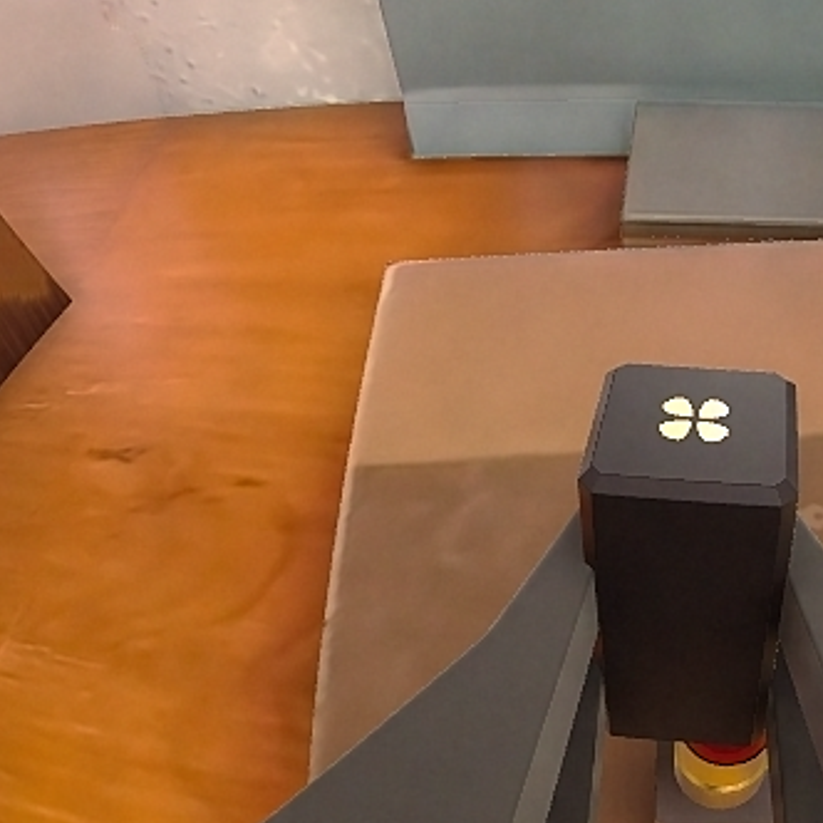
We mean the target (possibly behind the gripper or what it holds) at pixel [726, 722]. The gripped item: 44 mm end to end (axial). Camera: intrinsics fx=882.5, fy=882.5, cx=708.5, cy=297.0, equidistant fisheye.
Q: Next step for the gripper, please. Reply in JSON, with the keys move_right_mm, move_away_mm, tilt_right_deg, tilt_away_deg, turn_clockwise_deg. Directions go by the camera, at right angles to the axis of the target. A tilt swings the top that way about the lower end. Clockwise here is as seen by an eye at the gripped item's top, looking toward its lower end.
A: {"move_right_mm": 5.8, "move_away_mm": -3.2, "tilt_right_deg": 0, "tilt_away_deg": -14, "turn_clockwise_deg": 0}
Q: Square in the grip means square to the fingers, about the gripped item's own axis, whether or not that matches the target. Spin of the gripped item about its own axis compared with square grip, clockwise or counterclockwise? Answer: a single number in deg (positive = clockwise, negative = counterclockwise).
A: +5
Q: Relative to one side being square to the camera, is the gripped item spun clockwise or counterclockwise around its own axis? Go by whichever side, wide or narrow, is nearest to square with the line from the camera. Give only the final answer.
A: clockwise
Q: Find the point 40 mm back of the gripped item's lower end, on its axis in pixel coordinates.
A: (694, 449)
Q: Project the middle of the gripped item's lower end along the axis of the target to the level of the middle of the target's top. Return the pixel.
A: (686, 698)
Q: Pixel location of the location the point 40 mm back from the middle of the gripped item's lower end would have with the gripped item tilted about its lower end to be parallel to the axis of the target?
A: (689, 521)
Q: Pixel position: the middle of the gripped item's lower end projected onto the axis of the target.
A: (729, 702)
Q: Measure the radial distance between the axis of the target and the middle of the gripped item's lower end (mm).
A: 6.6 mm
